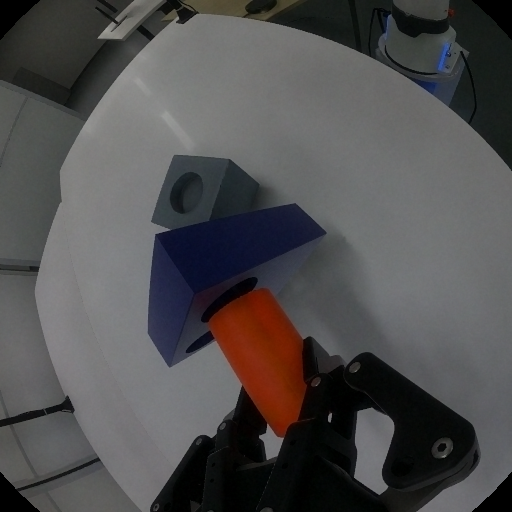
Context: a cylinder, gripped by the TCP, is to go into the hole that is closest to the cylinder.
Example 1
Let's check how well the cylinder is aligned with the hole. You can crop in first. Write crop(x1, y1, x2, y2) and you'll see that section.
crop(100, 220, 340, 460)
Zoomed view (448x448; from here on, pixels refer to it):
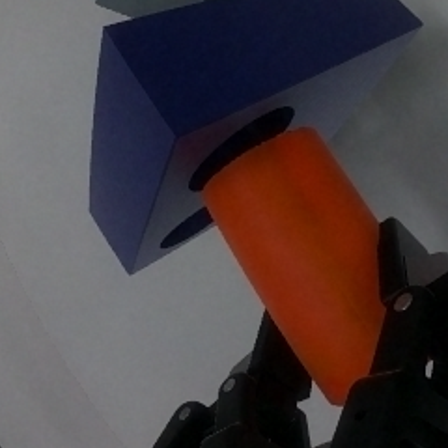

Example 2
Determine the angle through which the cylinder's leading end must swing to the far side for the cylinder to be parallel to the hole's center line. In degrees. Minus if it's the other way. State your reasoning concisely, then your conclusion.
If it were straight, the cylinder would be seen about 78° from end-on
It's seen about 75° from end-on
Its rear end leans 78 - 75 = 3° to the near side, so its leading end points to the far side
Final answer: -3

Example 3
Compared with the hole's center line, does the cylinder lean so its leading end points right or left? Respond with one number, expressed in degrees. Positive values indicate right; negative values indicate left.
8
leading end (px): (260, 165)
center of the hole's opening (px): (243, 151)
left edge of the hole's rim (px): (191, 190)
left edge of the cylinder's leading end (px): (203, 198)
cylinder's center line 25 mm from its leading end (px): (298, 228)
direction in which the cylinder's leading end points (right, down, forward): [-0.52, -0.76, 0.40]
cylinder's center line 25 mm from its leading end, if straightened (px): (307, 222)
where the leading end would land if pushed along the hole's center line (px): (245, 146)
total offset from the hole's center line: 3.5 mm
